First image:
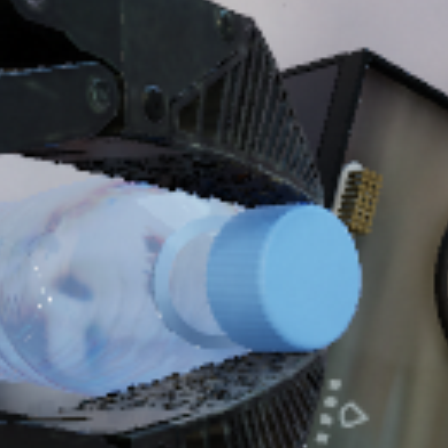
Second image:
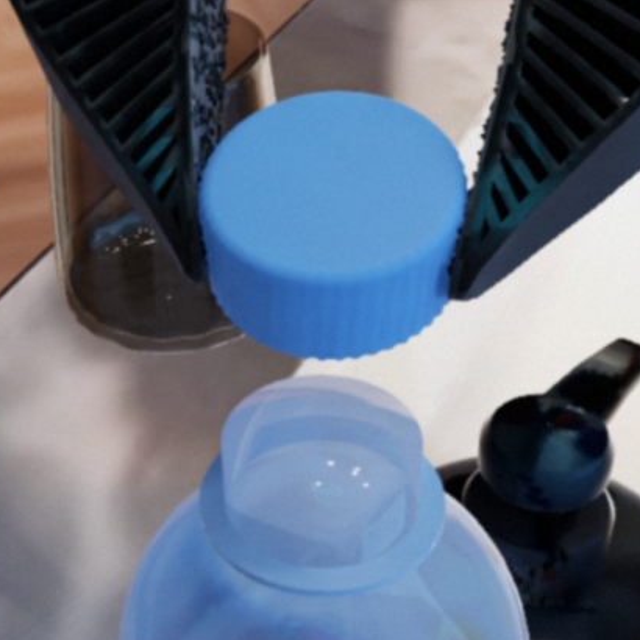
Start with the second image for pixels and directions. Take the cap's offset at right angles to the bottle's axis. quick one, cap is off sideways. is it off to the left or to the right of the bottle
to the right
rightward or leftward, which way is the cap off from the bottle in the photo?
rightward
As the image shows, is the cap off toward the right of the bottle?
Yes
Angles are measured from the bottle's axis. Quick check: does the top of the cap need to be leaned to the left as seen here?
No.
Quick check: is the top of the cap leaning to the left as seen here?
Yes.
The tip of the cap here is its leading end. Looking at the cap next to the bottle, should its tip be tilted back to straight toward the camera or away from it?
Its tip should be tilted back toward the camera.
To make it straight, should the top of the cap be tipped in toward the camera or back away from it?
It should be tipped 15 degrees back away from the camera.
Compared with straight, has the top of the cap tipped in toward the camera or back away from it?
It has tipped 15 degrees in toward the camera.
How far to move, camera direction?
8.7 mm toward the camera.
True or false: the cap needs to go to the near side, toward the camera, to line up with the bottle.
True
